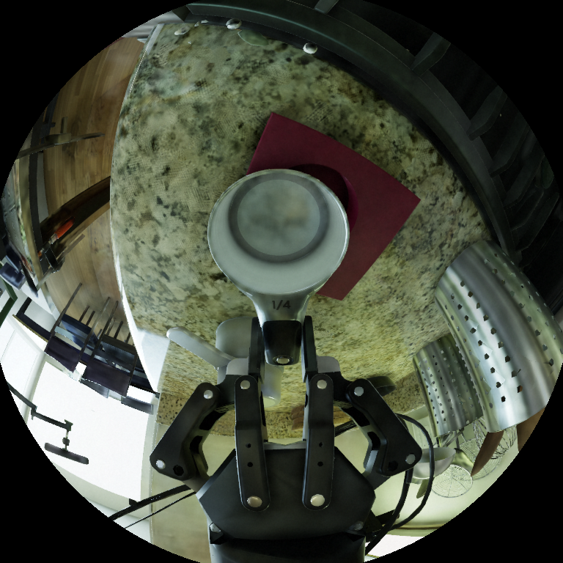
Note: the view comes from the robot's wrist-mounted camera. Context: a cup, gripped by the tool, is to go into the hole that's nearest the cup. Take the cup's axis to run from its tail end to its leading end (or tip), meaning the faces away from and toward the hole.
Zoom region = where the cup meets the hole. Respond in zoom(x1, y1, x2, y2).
zoom(170, 90, 420, 340)
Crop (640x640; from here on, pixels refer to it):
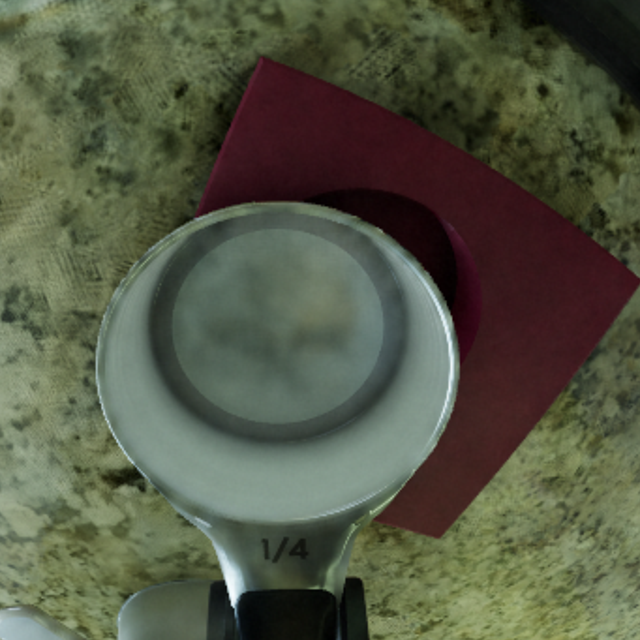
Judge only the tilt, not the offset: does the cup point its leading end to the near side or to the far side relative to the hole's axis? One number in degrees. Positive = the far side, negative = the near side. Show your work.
If it were straight, the cup would be seen about 26° from end-on
It's seen about 21° from end-on
Its tail end leans 26 - 21 = 5° to the near side, so its leading end points to the far side
So: 5
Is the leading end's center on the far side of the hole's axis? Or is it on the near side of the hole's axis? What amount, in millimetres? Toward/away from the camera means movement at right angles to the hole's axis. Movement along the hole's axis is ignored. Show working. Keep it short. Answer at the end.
Leading end at (277, 331), hole at (357, 317)
Gap along the axis ≈ 8.0 mm
Pushed straight in, it lands at (276, 316)
Its miss has a component of 17.0 px to the near side
Scale that way ≈ 4.14 px/mm
Offset = 17.0 / 4.14 = 4.1 mm
So: near side, 4.1 mm
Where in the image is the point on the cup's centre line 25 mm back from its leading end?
(277, 388)
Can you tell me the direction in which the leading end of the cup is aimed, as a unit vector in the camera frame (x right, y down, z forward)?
[-0.01, -0.63, 0.78]
